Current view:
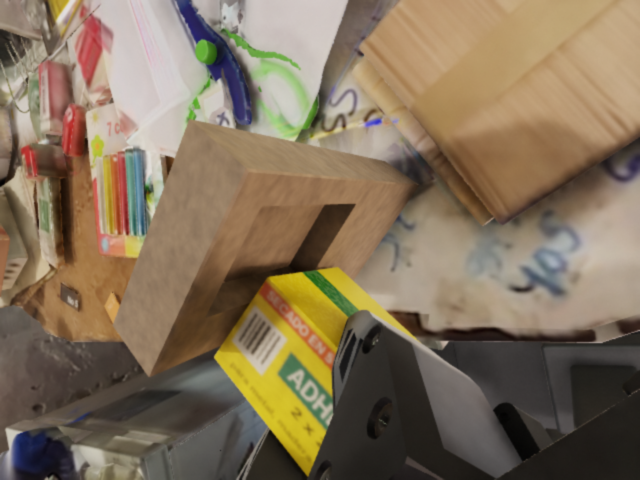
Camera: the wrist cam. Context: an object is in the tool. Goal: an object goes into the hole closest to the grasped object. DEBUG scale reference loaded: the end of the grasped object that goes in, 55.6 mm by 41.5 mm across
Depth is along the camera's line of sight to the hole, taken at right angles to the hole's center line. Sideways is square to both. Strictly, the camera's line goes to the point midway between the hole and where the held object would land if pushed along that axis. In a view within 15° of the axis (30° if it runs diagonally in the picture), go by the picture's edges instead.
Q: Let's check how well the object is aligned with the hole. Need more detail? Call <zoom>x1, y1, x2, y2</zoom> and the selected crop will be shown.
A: <zoom>90, 70, 440, 420</zoom>
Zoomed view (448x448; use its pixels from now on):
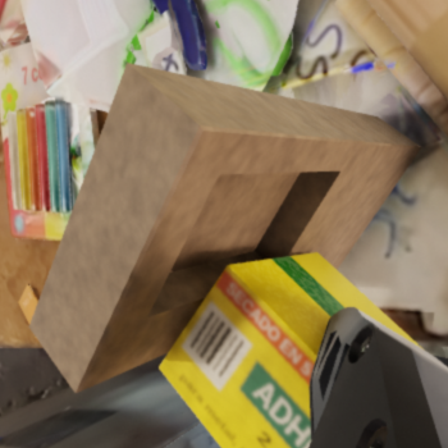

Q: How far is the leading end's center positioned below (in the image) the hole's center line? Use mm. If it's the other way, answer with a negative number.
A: +16.5

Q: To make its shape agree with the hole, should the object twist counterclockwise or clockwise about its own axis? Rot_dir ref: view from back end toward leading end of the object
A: counterclockwise

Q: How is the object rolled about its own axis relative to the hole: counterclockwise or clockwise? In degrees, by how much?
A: clockwise, 7°

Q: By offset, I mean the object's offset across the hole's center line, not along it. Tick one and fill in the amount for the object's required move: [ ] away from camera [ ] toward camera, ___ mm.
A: Toward camera, 30.2 mm
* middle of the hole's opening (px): (255, 235)
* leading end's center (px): (244, 301)
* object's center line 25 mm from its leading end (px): (297, 355)
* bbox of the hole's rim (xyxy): [146, 170, 341, 317]
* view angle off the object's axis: 70°
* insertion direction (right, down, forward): [-0.70, -0.61, 0.37]
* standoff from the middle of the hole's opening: 1.0 mm
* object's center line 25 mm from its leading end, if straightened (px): (296, 355)
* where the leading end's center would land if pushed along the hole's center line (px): (242, 299)
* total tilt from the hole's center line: 1°
